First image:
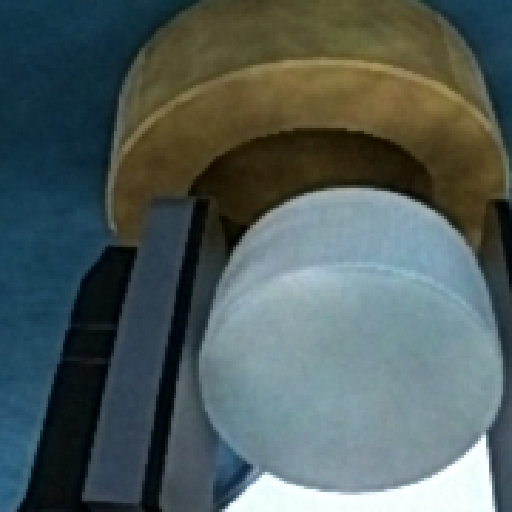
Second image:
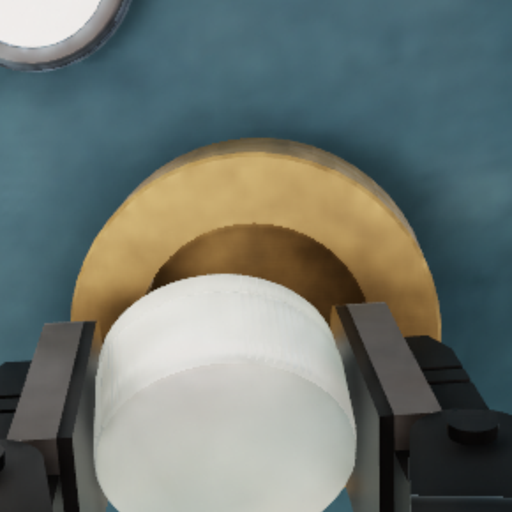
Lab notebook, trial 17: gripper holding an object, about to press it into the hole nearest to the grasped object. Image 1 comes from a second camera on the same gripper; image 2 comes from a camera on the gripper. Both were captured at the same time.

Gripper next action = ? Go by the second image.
Tilt the object's rear end 11.3° left and 21.7° toward the camera, pivoting on its leading end. Shift the object 0.0039 m right and 0.0008 m toward the camera. Then push it straight in.
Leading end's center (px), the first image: [353, 303]
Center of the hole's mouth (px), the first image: [311, 218]
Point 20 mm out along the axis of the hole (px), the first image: [324, 358]
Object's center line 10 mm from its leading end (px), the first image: [352, 356]
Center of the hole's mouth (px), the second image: [254, 338]
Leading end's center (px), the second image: [218, 368]
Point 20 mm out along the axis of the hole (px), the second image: [246, 385]
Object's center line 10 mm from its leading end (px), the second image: [223, 422]
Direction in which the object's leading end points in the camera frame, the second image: [-0.09, -0.61, 0.79]
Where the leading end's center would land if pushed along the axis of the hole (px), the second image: [225, 338]
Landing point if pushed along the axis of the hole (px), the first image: [342, 216]
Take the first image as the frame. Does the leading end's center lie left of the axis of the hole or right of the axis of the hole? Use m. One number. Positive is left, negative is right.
-0.0040
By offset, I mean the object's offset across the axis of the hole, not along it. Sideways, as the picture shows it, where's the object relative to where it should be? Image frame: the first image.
Too far right
